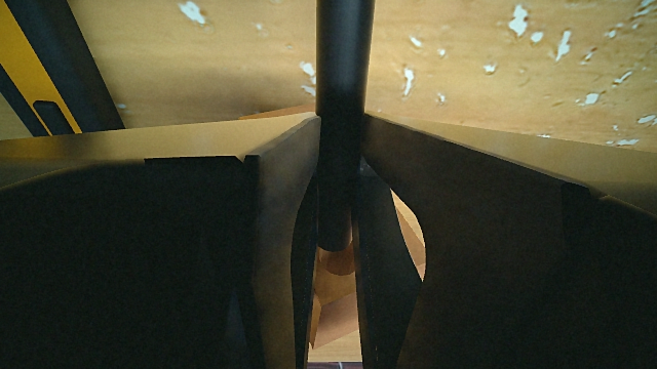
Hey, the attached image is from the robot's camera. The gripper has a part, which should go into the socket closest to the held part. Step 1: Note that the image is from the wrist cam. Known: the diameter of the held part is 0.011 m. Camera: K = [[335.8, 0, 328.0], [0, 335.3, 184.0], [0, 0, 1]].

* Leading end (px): [332, 240]
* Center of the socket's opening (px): [340, 256]
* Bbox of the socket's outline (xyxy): [319, 238, 361, 275]
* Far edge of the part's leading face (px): [336, 228]
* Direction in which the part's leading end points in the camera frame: [-0.03, 0.81, 0.59]
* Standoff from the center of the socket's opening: 5.4 mm
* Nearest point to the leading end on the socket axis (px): [342, 246]
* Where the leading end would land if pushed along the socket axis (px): [331, 250]
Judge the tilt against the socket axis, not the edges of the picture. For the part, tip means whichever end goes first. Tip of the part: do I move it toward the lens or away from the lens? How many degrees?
Away from the lens, 12°
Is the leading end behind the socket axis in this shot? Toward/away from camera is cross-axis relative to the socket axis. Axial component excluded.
Yes
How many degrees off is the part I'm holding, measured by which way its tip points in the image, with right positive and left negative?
6°
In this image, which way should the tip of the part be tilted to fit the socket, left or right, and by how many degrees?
Left, 6 degrees
